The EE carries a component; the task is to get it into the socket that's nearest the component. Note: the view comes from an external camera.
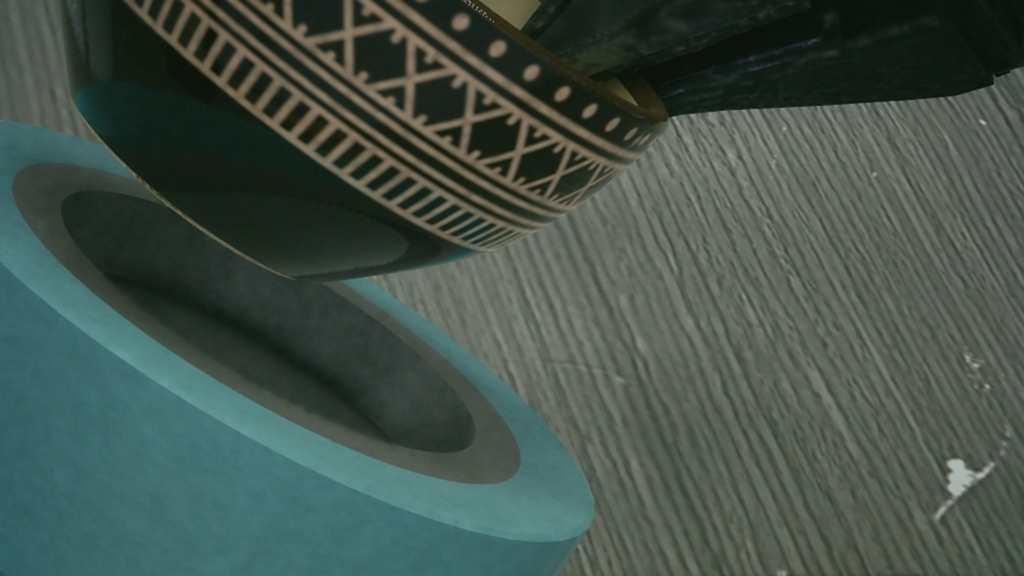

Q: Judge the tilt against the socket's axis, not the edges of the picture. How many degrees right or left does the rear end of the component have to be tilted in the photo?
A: 8° left.
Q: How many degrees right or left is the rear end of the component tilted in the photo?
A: 8° right.
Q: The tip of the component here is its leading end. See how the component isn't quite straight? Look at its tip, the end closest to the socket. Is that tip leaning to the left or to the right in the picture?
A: Left
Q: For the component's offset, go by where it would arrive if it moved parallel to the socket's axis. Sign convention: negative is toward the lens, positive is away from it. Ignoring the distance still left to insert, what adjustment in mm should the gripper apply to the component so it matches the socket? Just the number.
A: 4.9
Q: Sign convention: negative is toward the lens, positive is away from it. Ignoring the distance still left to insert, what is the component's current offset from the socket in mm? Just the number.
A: -4.9
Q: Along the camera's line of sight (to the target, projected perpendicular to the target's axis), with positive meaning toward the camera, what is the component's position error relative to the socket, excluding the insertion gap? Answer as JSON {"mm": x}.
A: {"mm": 4.9}
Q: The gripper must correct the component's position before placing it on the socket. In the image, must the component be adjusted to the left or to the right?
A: To the right
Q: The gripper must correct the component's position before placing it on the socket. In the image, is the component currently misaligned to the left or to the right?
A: To the left
